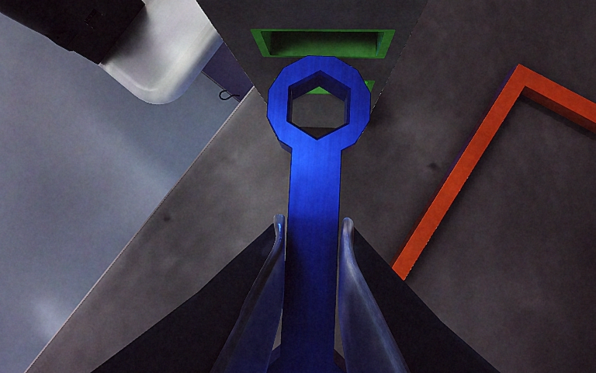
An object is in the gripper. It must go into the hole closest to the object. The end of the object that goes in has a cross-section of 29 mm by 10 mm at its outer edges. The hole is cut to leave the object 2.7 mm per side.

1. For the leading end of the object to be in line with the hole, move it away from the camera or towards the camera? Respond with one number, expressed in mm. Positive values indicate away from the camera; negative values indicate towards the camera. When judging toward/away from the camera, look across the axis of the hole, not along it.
-0.2
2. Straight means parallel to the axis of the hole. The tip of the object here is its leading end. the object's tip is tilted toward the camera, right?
no
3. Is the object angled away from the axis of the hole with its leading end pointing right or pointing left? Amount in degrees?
0 deg
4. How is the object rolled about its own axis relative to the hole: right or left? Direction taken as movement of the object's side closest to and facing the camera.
right
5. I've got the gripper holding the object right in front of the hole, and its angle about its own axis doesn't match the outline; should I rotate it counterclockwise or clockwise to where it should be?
Rotate it 3° counterclockwise.
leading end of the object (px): (320, 63)
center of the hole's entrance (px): (321, 44)
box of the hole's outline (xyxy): [260, 31, 384, 56]
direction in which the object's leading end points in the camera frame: [0.05, -0.99, 0.09]
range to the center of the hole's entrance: 10.3 cm
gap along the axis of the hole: 5.7 mm
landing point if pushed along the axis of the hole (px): (321, 45)
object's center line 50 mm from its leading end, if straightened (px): (311, 230)
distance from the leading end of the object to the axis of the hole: 0.2 mm
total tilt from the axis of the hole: 4 deg
